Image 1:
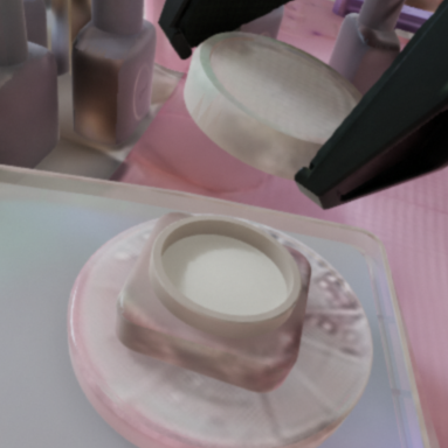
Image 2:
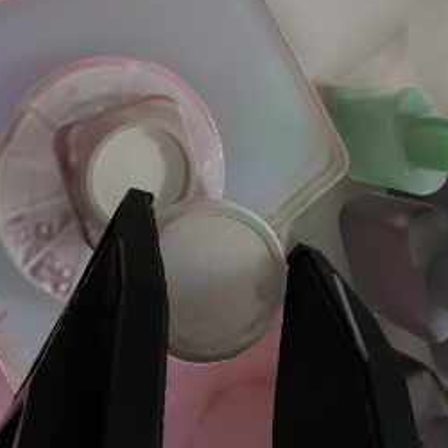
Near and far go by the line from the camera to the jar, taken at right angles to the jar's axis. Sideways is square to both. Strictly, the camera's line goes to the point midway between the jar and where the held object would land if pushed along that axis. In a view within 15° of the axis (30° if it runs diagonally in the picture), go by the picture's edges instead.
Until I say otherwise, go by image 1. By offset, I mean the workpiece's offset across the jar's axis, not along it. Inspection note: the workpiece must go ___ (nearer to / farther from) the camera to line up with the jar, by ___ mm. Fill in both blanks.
Nearer to, 17.9 mm
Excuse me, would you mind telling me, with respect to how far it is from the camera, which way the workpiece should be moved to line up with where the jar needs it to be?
Nearer the camera
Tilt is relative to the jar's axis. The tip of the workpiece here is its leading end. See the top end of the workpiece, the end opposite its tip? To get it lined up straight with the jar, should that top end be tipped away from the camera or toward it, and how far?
Away from the camera, 2 degrees.
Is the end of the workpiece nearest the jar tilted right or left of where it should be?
left
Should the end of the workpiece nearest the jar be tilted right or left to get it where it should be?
right
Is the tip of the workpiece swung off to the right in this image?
No.
